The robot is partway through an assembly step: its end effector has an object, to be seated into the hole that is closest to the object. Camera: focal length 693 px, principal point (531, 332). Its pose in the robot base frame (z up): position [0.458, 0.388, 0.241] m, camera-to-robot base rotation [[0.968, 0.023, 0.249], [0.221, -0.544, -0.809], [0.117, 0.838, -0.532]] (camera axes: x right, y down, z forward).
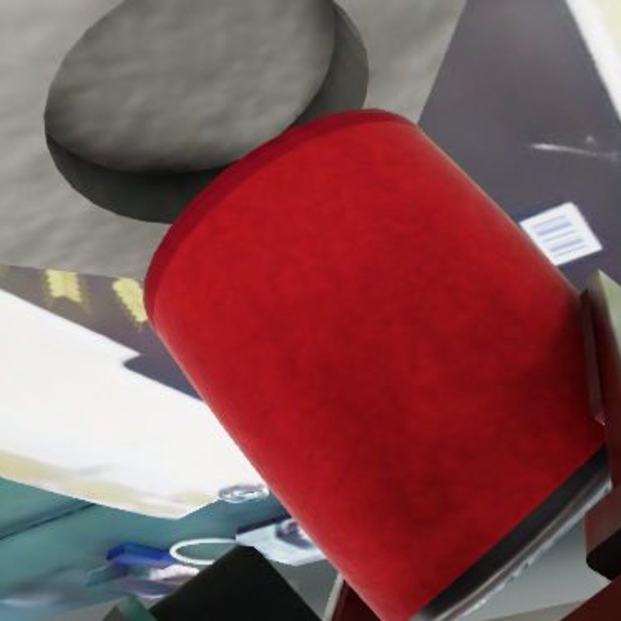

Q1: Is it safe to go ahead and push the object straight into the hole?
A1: No. Tilt the object's back end 8 degrees left and 6 degrees towards the camera, pivoting on its leading end. Then push it straight in.
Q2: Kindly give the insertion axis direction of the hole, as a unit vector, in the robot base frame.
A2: [-0.49, 0.08, -0.87]
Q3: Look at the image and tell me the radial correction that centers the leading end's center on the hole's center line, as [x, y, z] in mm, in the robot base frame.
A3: [0.6, -0.6, -0.4]
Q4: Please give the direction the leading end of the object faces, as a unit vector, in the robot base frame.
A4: [-0.62, 0.13, -0.77]
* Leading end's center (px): (297, 231)
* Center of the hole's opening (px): (227, 116)
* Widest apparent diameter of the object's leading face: 330 px
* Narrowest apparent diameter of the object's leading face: 158 px
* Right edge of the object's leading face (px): (421, 142)
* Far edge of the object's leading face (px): (328, 285)
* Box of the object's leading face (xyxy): [140, 106, 421, 339]
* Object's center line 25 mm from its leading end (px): (364, 310)
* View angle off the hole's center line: 48 degrees
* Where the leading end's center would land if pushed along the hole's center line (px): (224, 115)
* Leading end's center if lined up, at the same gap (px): (299, 232)
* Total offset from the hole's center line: 0.1 cm
